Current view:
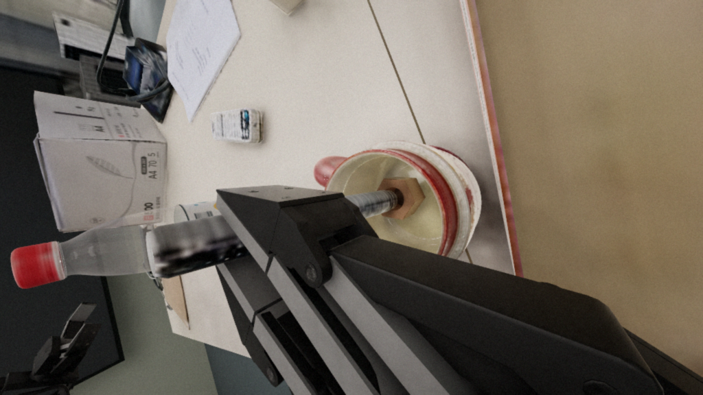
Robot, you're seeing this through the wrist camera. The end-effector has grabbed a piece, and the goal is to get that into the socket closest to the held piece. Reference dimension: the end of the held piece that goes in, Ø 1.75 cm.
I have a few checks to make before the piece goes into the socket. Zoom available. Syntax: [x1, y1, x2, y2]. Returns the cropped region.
[340, 150, 440, 250]
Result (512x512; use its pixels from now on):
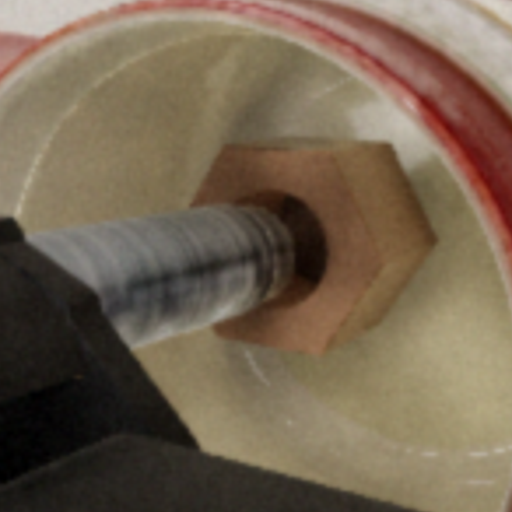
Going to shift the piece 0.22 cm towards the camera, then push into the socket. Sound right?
No. Swing the piece's rear end 2° down in the image and 2° towards the camera, pivoting on its leading end. Then make that move, and push it straight in.
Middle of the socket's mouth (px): (270,249)
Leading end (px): (255,252)
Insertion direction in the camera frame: [0.60, -0.13, 0.79]
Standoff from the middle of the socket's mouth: 0.09 cm
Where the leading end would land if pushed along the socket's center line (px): (258,252)
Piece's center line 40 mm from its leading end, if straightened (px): (120,295)
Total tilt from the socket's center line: 3°
